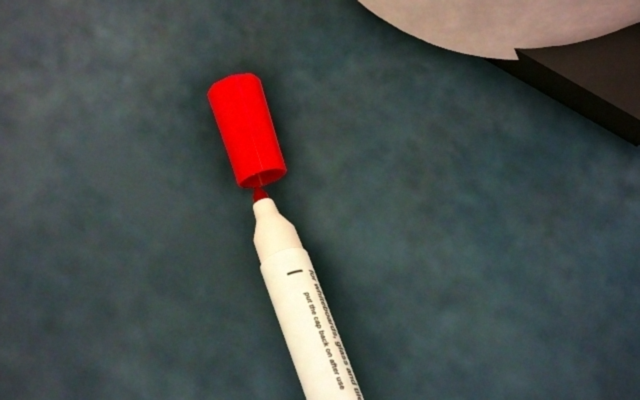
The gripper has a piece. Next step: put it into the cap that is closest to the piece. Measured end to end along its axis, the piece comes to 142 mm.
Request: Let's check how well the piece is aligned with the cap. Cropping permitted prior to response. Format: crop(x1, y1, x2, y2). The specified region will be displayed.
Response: crop(180, 130, 350, 300)
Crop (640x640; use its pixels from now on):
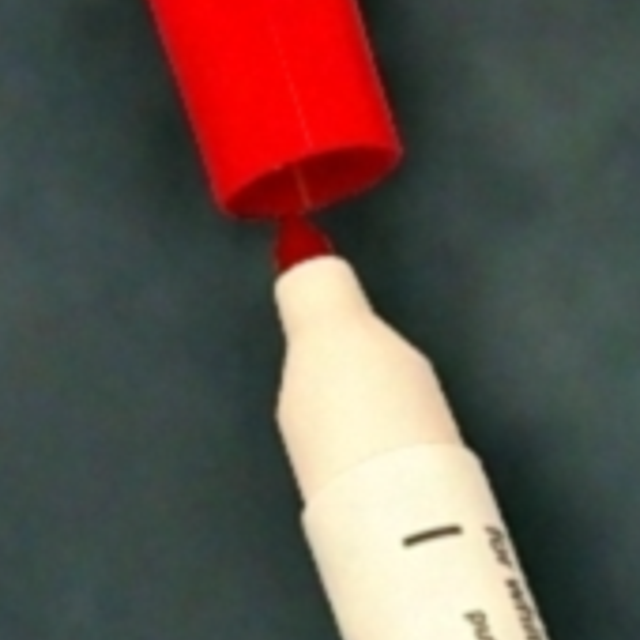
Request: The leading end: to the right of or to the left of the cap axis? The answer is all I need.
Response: left
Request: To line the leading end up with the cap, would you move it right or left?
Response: right
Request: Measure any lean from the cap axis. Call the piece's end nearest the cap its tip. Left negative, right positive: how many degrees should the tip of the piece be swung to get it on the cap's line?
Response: 2°
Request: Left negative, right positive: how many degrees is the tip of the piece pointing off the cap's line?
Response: -2°
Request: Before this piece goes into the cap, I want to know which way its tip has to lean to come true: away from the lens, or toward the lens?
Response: Toward the lens
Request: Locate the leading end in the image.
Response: (289, 219)
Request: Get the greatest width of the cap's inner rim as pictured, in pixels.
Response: 166 px
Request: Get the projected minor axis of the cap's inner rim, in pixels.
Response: 49 px
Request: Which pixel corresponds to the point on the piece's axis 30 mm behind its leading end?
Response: (406, 535)
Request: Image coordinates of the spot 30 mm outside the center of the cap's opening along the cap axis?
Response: (421, 529)
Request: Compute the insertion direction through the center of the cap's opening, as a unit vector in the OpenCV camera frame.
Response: [-0.30, -0.92, 0.26]
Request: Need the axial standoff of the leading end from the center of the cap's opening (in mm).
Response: 2.5 mm
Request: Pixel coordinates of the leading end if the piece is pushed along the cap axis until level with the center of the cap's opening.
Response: (281, 191)
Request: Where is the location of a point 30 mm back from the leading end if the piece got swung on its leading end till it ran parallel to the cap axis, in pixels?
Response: (400, 568)
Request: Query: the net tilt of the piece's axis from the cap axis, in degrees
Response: 14°
